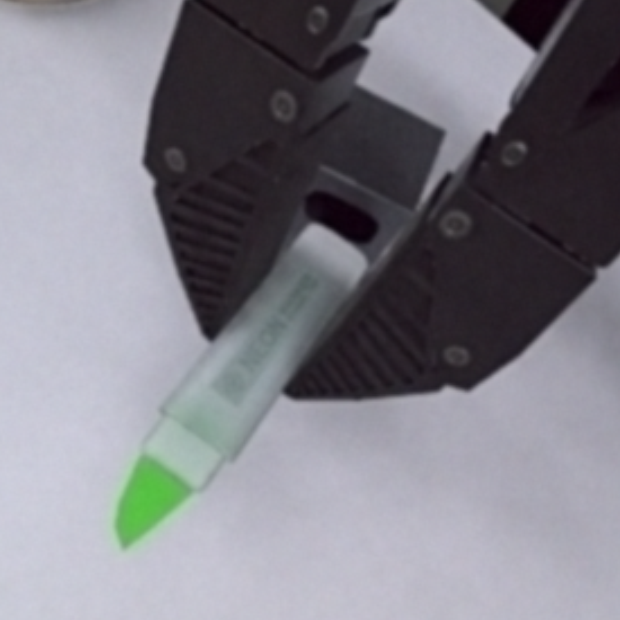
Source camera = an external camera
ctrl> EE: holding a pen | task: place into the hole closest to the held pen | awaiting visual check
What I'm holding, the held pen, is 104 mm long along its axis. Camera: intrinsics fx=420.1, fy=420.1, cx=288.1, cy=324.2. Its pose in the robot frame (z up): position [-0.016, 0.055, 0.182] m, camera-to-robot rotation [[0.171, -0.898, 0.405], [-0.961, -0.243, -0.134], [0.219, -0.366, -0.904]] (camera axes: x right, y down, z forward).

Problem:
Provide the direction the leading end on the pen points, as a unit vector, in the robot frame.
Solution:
[0.92, -0.40, 0.02]
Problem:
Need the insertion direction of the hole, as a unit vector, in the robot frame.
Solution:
[0.97, -0.24, 0.00]
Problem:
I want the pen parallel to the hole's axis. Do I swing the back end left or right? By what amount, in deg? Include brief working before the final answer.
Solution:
Leading end at x=337, y=247
50 mm back along its center line: x=250, y=363
If it were straight, that would be at x=275, y=378
The difference has a component of 29.0 px left
At about 3.53 px/mm, that's 29.0 / 3.53 = 8.2 mm
Its back end leans asin(8.2 / 50) = 9° that way, so its leading end points right
So: right, 9°
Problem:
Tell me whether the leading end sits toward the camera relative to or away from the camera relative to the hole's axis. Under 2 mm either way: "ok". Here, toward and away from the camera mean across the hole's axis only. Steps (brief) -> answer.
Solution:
Leading end at x=337, y=247, hole at x=340, y=218
Gap along the axis ≈ 6.8 mm
Pushed straight in, it lands at x=344, y=233
Its miss has a component of 11.8 px away from the camera
Scale that way ≈ 2.0 px/mm
Offset = 11.8 / 2.0 = 5.9 mm
So: away
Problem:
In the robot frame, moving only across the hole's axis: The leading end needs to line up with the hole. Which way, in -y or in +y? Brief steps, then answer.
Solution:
Move right ≈ -3.1 mm, along [-0.24, -0.97, 0.05]
Move away from the camera ≈ -5.9 mm, along [-0.01, -0.05, -1.00]
y: -3.1 × -0.97 + -5.9 × -0.05 = 3.3 mm
So: +y
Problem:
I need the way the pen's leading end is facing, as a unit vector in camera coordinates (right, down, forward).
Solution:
[0.54, -0.73, 0.41]
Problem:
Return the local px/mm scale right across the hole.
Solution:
3.1
